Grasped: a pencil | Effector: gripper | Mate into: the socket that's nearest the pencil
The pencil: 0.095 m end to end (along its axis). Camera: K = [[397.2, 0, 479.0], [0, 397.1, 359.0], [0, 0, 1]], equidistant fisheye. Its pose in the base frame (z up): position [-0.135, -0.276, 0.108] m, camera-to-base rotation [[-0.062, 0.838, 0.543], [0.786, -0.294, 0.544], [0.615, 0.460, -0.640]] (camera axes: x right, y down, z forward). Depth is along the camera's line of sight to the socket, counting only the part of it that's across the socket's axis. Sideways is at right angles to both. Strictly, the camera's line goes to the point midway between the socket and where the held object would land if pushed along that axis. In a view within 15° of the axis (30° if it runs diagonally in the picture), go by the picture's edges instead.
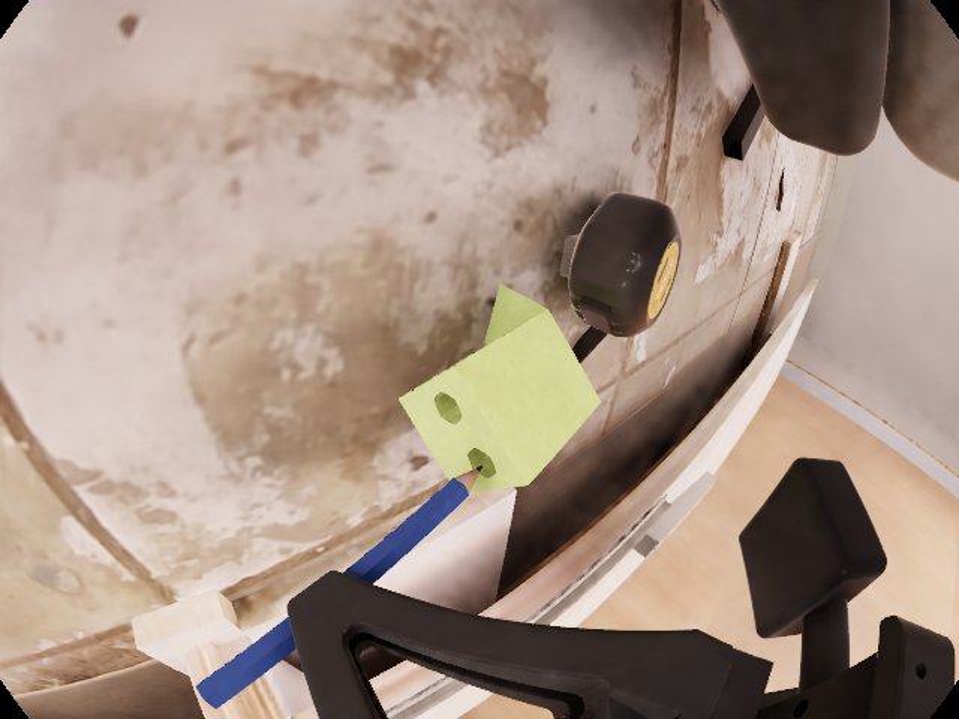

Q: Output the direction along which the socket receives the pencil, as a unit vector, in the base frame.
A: [0.00, 0.97, -0.23]

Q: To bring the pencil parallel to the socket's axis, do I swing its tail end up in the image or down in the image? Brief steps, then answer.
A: Leading end at (483, 465)
50 mm back along its center line: (351, 583)
If it were straight, that would be at (347, 579)
The difference has a component of 5.9 px down in the image
At about 4.36 px/mm, that's 5.9 / 4.36 = 1.4 mm
Its tail end leans asin(1.4 / 50) = 2° that way, so its leading end points up in the image
Answer: Up

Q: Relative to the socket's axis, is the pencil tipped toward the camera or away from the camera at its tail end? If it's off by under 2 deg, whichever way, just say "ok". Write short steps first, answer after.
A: If it were straight, the pencil would be seen about 56° from end-on
It's seen about 56° from end-on
Its tail end leans 56 - 56 = 0°
Answer: ok

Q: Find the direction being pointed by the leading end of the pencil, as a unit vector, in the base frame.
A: [-0.01, 0.97, -0.26]

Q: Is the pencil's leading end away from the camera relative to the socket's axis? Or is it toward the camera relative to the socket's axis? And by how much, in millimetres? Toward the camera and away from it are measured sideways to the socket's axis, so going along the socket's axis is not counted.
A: Toward, 2.8 mm
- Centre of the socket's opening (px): (481, 463)
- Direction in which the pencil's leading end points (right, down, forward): [0.60, -0.41, 0.68]
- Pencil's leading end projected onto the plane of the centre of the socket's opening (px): (487, 461)
